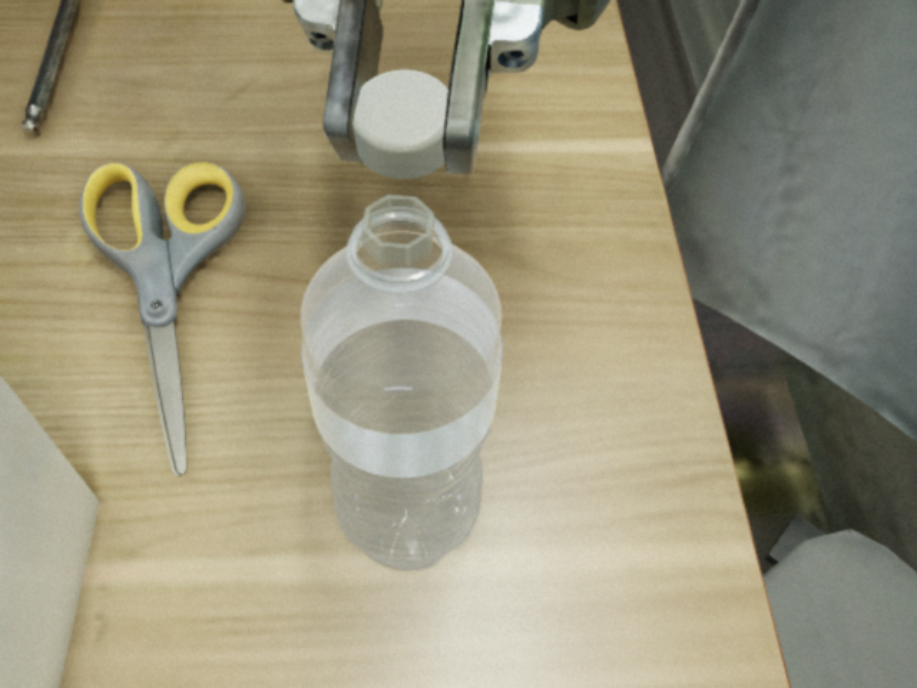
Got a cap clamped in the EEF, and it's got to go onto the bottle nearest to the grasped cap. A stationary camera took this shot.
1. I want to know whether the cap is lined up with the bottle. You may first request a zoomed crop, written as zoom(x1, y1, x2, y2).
zoom(250, 60, 500, 310)
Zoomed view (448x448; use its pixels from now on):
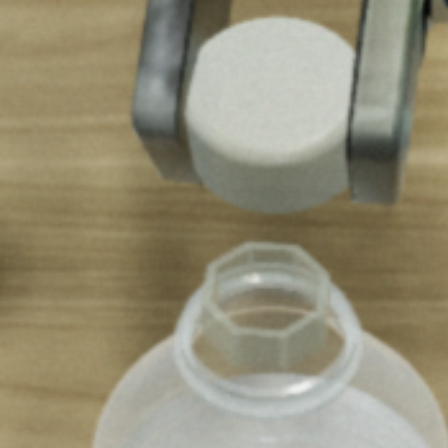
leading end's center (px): [279, 139]
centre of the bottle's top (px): [266, 288]
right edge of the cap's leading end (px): [369, 135]
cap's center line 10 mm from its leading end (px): [273, 90]
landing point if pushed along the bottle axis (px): [281, 259]
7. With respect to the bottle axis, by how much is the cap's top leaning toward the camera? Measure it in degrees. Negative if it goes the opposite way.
+8
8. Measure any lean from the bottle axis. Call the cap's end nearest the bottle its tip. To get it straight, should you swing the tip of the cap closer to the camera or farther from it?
closer
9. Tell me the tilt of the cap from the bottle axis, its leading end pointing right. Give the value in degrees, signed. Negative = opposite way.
+4
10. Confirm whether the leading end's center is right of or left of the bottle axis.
right
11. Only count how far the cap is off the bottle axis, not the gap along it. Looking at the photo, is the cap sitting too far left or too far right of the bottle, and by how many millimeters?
Too far right, 2.4 mm
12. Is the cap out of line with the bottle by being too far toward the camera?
No
